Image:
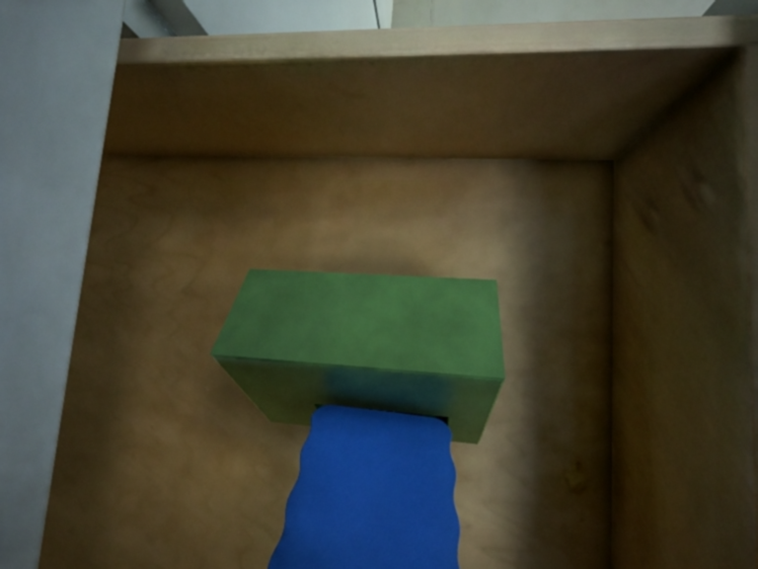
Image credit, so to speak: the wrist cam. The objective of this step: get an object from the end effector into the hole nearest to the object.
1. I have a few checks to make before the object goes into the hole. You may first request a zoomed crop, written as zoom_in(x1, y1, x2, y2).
zoom_in(270, 329, 510, 569)
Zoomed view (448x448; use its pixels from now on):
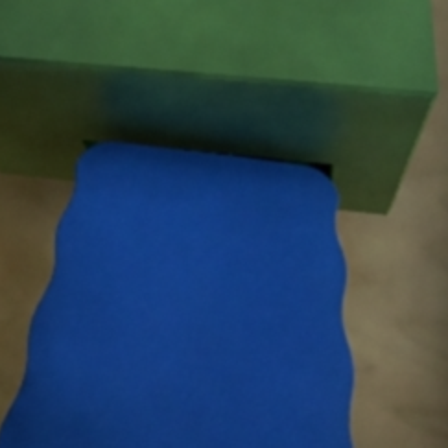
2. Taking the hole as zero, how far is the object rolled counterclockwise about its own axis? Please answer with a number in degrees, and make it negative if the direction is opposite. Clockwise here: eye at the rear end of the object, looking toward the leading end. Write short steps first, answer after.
Across its leading end, its midline runs from (98, 169) to (318, 199)
Matched to the hole, that would run from (99, 177) to (319, 190)
So it's rolled about 7° clockwise
Answer: -7
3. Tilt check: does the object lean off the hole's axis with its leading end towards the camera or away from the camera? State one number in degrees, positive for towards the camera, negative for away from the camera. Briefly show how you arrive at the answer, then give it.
If it were straight, the object would be seen about 72° from end-on
It's seen about 55° from end-on
Its rear end leans 72 - 55 = 17° towards the camera, so its leading end points away from the camera
Answer: -17
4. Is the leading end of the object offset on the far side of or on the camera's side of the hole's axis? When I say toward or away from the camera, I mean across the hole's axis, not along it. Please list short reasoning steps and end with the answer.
Leading end at (207, 184), hole at (209, 171)
Gap along the axis ≈ 4.6 mm
Pushed straight in, it lands at (210, 162)
Its miss has a component of 8.8 px towards the camera
Scale that way ≈ 1.57 px/mm
Offset = 8.8 / 1.57 = 5.6 mm
Answer: camera's side
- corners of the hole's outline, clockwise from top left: (80, 139), (337, 164), (330, 201), (102, 177)
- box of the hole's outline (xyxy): [80, 139, 337, 201]
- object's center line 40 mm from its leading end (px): (184, 396)
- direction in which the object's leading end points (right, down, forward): [0.10, -0.55, 0.83]
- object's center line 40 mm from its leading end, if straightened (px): (179, 414)
